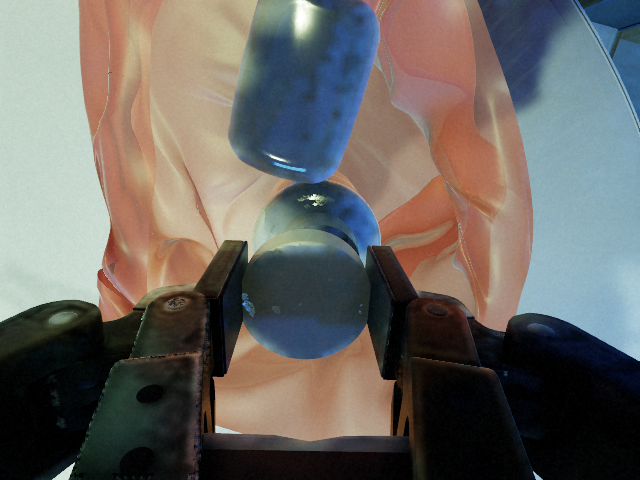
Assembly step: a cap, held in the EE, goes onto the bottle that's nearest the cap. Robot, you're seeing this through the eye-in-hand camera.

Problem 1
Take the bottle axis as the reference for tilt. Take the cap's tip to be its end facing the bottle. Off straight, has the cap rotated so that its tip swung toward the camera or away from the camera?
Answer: Toward the camera
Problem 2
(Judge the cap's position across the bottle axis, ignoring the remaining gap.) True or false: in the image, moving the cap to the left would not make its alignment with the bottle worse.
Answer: False
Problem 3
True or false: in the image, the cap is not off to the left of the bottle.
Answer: False
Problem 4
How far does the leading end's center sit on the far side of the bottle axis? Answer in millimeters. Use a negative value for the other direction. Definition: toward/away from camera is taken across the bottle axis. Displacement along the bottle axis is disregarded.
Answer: -0.6
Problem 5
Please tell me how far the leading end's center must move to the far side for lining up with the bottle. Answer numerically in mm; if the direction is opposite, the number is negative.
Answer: 0.6
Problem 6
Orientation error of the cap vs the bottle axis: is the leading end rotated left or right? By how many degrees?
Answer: 0 deg
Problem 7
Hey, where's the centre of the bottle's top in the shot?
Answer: [318, 265]
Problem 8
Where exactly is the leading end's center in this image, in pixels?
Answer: [305, 287]
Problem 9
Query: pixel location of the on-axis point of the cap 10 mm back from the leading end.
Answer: [305, 302]
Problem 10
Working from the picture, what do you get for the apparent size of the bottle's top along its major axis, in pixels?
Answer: 84 px
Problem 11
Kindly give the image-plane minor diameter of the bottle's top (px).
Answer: 77 px
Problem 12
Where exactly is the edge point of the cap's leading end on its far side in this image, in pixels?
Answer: [308, 339]
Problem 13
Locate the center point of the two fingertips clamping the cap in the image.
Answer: [306, 270]
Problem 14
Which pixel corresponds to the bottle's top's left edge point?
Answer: [276, 267]
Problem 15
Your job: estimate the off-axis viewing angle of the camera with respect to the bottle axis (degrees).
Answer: 21 deg
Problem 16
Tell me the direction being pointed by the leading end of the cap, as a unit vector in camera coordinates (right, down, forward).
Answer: [-0.03, -0.35, 0.94]
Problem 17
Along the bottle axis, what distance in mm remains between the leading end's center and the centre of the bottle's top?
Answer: 20.3 mm
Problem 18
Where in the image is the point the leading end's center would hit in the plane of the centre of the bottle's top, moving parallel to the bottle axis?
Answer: [305, 264]
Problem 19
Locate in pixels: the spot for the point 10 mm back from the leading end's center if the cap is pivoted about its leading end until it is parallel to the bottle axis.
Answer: [305, 301]
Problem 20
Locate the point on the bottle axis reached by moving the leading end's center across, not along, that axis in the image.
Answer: [321, 288]
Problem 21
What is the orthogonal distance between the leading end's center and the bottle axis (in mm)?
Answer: 4.8 mm
